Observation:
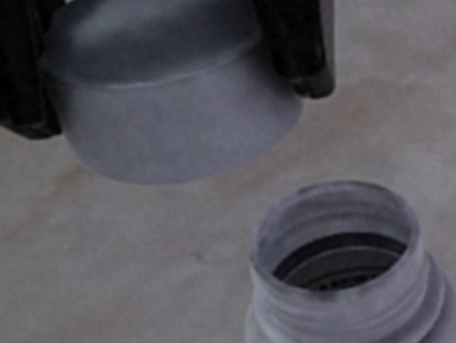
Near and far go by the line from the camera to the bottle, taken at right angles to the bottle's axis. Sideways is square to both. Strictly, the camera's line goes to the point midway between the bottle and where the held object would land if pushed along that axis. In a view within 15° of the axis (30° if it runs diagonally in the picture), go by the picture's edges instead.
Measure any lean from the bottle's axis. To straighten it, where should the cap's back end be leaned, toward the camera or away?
It should be leaned toward the camera.

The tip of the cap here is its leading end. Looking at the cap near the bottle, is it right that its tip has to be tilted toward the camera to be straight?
No

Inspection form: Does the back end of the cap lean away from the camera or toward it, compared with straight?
The back end leans 4° away from the camera.

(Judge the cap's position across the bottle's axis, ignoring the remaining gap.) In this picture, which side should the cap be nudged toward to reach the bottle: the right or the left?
It should be nudged toward the right.
